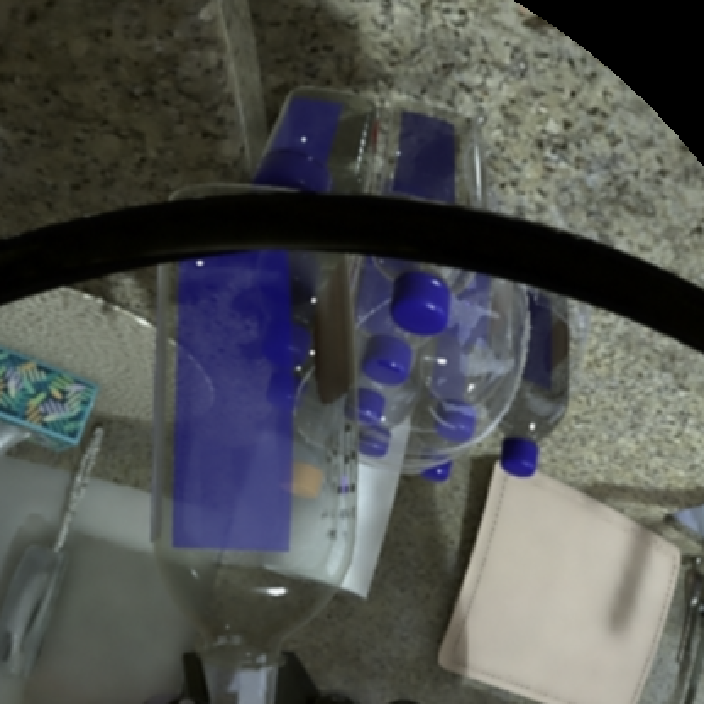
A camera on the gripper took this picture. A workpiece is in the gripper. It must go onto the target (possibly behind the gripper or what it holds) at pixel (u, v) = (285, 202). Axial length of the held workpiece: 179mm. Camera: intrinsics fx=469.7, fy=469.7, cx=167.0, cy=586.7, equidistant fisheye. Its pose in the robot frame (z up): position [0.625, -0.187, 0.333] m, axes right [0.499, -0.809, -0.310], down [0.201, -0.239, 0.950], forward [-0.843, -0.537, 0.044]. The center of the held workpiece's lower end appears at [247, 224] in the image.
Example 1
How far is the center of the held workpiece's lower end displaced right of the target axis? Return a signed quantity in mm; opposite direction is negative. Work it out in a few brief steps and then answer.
Leading end at [247, 224], target at [285, 202]
Gap along the axis ≈ 19.6 mm
Pushed straight on, it lands at [259, 194]
Its miss has a component of 27.1 px left
Scale that way ≈ 2.56 px/mm
Offset = 27.1 / 2.56 = 10.6 mm
Answer: -10.6
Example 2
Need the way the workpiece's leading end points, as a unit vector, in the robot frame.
[-0.06, 0.30, -0.95]
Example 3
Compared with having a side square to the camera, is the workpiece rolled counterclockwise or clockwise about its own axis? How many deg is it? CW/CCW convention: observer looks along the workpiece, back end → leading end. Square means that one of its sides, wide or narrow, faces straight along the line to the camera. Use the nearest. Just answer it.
clockwise, 7 deg
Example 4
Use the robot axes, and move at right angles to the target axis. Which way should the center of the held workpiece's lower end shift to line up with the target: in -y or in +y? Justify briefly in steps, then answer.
Move right ≈ 10.6 mm, along [0.49, -0.87, 0.00]
Move away from the camera ≈ -0.5 mm, along [-0.87, -0.49, 0.00]
y: 10.6 × -0.87 + -0.5 × -0.49 = -9.0 mm
Answer: -y
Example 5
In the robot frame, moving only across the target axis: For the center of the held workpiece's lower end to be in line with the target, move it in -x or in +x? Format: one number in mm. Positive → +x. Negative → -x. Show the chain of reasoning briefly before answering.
Move right ≈ 10.6 mm, along [0.49, -0.87, 0.00]
Move away from the camera ≈ -0.5 mm, along [-0.87, -0.49, 0.00]
x: 10.6 × 0.49 + -0.5 × -0.87 = 5.6 mm
Answer: 5.6
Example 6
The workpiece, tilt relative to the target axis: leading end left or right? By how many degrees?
left, 17 deg
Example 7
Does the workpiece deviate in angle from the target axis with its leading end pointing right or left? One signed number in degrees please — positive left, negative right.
17
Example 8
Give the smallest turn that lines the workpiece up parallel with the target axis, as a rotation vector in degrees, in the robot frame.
[-17, -3, 0]
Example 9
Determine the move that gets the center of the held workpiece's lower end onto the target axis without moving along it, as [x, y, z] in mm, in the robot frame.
[5.6, -9.0, 0.0]
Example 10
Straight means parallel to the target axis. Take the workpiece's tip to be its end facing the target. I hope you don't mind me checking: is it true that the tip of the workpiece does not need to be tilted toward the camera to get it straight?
Yes
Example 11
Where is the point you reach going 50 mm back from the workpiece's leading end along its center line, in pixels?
[250, 338]
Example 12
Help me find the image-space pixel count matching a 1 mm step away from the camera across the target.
1.6
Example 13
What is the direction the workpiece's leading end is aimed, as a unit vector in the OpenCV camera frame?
[0.03, -0.99, -0.15]
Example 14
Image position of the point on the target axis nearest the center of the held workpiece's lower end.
[275, 233]
